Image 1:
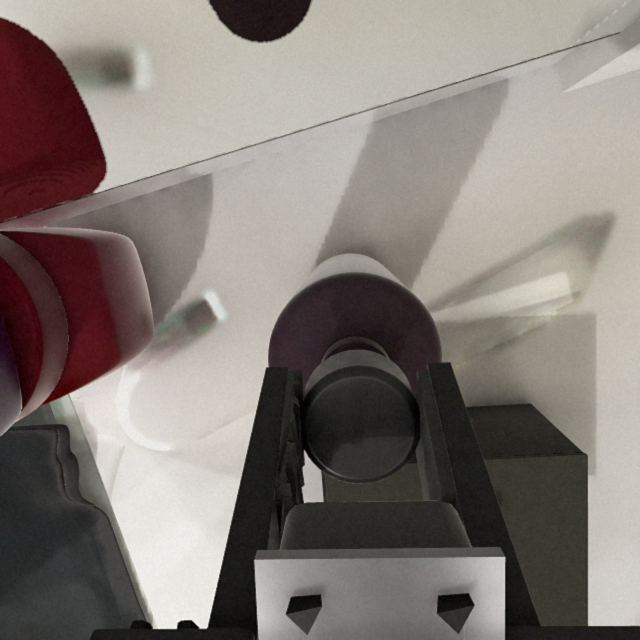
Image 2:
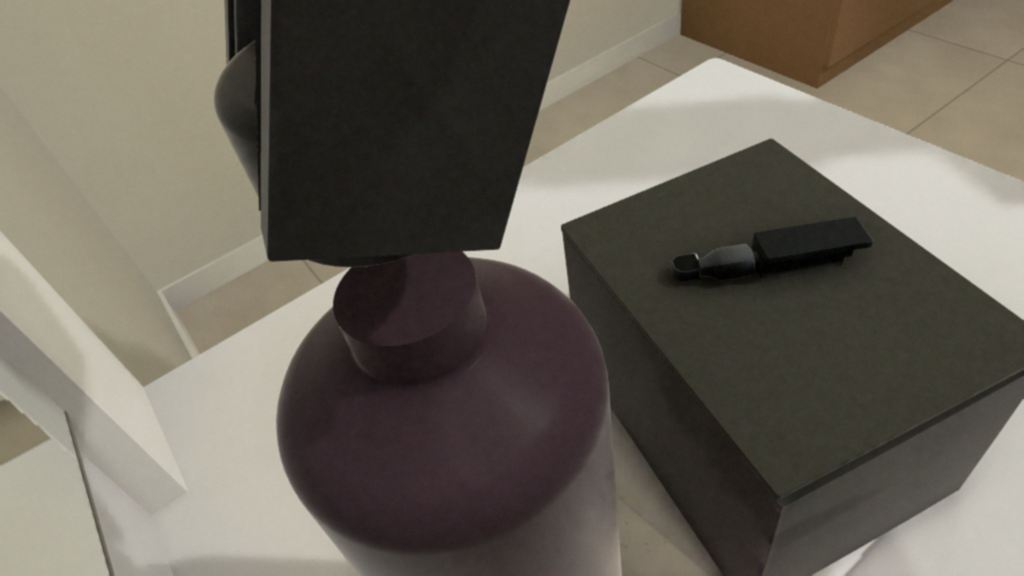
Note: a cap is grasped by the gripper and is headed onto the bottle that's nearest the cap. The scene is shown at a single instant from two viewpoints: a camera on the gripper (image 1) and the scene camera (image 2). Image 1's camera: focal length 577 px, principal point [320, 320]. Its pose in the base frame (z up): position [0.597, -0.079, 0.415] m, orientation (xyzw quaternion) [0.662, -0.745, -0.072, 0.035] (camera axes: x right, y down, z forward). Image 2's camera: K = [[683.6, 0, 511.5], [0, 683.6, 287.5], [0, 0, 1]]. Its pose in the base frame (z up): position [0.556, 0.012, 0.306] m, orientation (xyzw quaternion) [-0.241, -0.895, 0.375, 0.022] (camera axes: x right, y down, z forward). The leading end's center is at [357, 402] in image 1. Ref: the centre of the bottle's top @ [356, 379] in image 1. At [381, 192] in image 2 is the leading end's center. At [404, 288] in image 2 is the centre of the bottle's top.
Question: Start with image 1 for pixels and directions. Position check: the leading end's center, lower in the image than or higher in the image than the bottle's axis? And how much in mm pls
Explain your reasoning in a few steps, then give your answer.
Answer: Leading end at [357, 402], bottle at [356, 379]
Gap along the axis ≈ 21.1 mm
Pushed straight on, it lands at [356, 384]
Its miss has a component of 5.5 px toward the bottom of the picture
Scale that way ≈ 2.8 px/mm
Offset = 5.5 / 2.8 = 2.0 mm
Final answer: lower, 2.0 mm
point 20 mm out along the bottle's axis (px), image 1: [357, 395]
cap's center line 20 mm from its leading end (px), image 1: [359, 424]
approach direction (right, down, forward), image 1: [0.04, -0.15, 0.99]
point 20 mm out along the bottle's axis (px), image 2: [371, 202]
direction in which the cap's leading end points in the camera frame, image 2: [0.14, 0.69, 0.72]
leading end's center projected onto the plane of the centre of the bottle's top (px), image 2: [414, 284]
